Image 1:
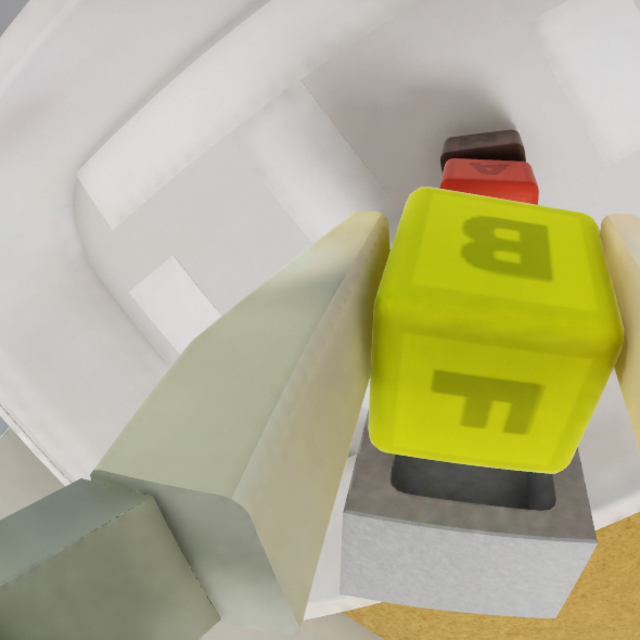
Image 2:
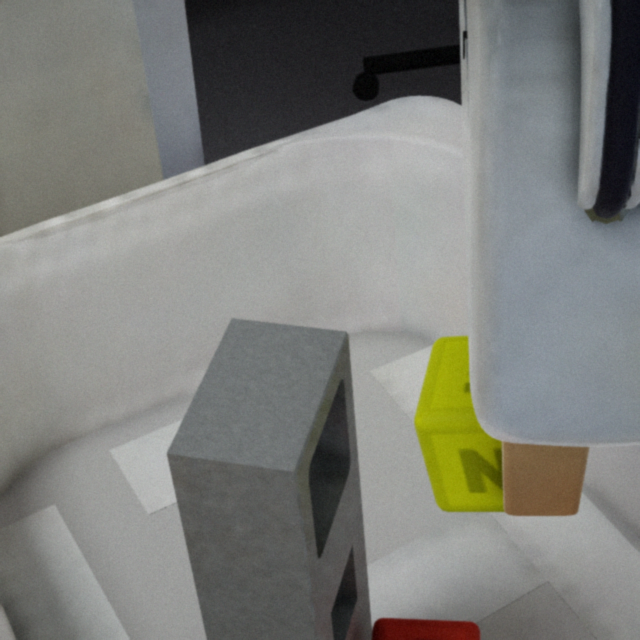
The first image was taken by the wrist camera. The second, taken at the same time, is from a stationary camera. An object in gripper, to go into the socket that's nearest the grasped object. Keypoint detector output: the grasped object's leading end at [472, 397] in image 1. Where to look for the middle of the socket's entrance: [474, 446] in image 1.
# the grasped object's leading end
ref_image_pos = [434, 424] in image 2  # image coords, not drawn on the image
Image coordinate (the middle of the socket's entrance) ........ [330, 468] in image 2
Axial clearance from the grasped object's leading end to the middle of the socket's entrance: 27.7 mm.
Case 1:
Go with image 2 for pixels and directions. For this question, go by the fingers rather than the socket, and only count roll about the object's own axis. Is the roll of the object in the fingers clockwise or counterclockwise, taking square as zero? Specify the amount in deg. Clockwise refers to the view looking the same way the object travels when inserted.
1° clockwise
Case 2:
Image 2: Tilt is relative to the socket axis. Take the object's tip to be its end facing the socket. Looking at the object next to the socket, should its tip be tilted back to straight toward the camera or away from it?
Its tip should be tilted back toward the camera.
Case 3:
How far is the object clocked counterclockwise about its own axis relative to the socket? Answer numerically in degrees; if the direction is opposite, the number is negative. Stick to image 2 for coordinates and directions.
-1
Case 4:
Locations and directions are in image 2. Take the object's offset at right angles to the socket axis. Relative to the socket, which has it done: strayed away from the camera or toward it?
toward
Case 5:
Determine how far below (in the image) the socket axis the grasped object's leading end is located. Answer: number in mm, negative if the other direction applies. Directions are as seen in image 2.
-15.4
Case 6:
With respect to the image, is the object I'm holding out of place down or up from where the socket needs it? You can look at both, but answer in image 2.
up
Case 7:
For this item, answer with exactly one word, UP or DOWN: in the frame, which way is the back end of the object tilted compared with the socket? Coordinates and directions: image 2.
UP
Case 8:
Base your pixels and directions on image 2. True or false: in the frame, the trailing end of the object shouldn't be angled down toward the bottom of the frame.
False
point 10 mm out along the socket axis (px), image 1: [482, 415]
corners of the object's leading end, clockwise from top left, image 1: [398, 326], [553, 349], [563, 479], [369, 454]
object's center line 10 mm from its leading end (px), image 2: [471, 423]
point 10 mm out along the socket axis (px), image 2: [366, 473]
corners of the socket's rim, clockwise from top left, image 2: [343, 373], [351, 466], [318, 564], [307, 470]
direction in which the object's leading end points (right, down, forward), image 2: [-0.94, 0.05, 0.33]
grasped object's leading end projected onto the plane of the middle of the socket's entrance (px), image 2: [331, 410]
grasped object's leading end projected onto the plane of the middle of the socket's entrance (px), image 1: [448, 493]
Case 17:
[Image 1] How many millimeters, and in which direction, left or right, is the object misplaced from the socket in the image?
3.0 mm, left
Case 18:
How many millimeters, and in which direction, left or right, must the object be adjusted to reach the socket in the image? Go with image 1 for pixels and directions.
3.0 mm, right
